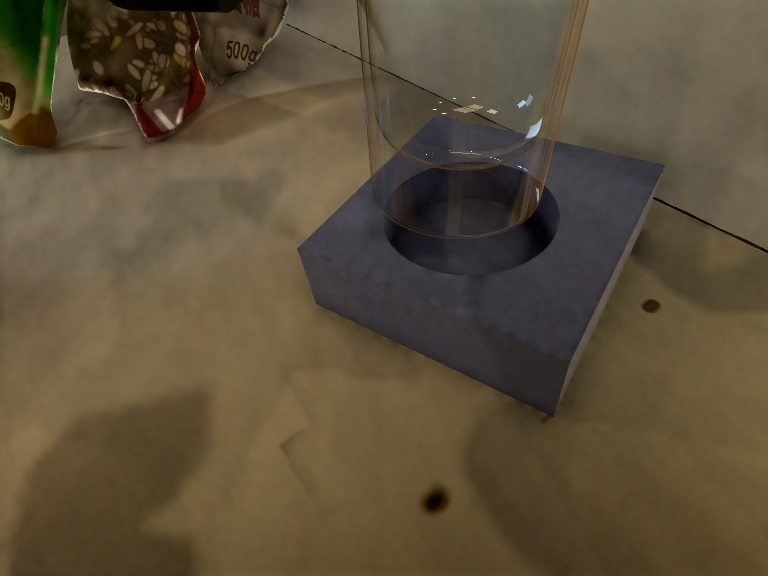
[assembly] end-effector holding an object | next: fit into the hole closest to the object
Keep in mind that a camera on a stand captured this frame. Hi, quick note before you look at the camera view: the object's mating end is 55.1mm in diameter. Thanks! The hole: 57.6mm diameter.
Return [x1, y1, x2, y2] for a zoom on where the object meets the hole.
[290, 0, 730, 440]
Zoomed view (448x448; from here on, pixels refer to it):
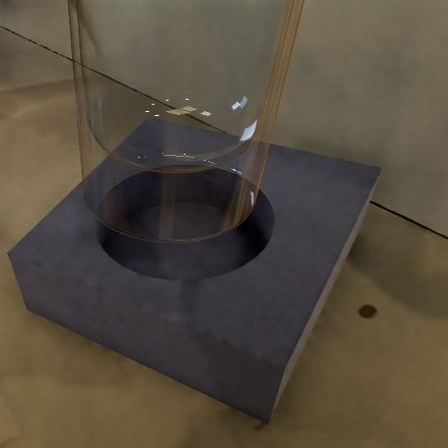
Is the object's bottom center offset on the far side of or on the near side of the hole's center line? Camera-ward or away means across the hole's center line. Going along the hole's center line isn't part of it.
Far side
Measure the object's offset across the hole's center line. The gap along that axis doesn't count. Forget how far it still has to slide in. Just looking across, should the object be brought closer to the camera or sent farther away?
closer
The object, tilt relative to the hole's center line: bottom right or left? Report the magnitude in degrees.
4° left
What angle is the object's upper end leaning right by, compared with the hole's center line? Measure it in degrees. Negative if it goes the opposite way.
+4
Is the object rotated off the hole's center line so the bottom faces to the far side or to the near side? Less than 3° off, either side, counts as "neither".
Near side
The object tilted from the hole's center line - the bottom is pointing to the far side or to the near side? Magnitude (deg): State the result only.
6° to the near side
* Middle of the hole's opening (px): x=181, y=215
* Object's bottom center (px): x=167, y=195
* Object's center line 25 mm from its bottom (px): x=173, y=120
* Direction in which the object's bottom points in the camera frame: [0.03, 0.73, 0.68]
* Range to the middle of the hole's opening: 16.5 cm
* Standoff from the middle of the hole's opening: 5.5 mm
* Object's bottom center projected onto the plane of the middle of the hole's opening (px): x=167, y=208
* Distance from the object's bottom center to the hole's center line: 5.9 mm
